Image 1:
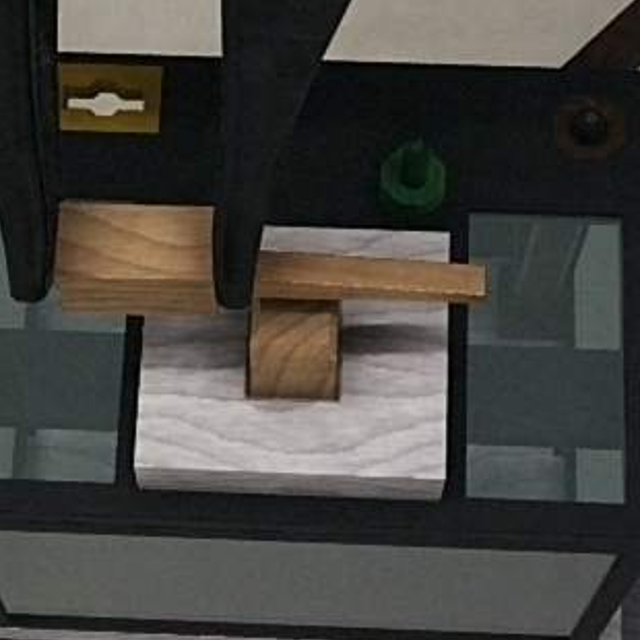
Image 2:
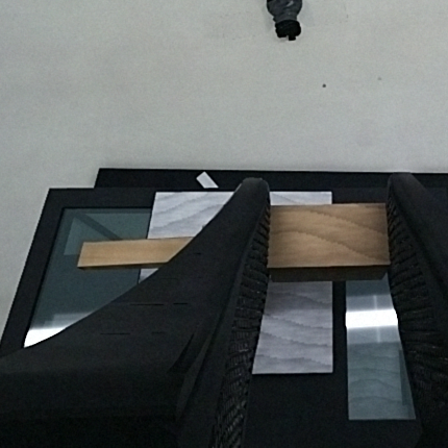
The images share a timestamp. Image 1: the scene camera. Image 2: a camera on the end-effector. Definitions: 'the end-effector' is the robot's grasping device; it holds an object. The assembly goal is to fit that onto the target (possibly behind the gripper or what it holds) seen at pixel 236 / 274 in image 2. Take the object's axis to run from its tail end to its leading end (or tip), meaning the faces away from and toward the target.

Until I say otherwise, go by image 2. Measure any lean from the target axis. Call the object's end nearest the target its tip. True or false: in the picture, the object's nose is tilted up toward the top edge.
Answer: False

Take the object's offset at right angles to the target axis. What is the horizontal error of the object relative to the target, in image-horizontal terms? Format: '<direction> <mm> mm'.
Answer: right 4 mm

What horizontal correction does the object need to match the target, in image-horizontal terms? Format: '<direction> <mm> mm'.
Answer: left 4 mm
